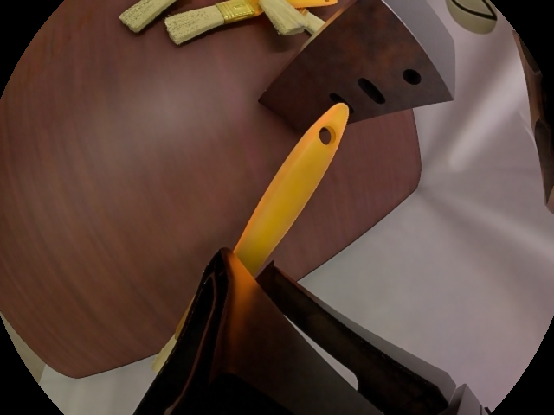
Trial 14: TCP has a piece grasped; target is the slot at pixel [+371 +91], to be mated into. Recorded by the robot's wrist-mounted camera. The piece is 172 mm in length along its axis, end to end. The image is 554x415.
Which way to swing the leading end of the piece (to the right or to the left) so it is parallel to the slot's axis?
left

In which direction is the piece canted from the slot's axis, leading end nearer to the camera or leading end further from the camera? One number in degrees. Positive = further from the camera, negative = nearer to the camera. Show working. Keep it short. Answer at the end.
If it were straight, the piece would be seen about 53° from end-on
It's seen about 59° from end-on
Its rear end leans 59 - 53 = 6° further from the camera, so its leading end points nearer to the camera
=> -6

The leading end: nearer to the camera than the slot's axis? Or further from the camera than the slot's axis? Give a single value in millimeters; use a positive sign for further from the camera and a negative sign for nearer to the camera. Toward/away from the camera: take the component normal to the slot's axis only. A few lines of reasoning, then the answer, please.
Leading end at (344, 105), slot at (371, 91)
Gap along the axis ≈ 16.2 mm
Pushed straight in, it lands at (356, 82)
Its miss has a component of 1.5 px nearer to the camera
Scale that way ≈ 1.41 px/mm
Offset = 1.5 / 1.41 = 1.1 mm
=> -1.1

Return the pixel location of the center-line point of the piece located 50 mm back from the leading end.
(281, 205)

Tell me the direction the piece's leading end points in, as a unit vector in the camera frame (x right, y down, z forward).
[0.53, -0.84, -0.05]
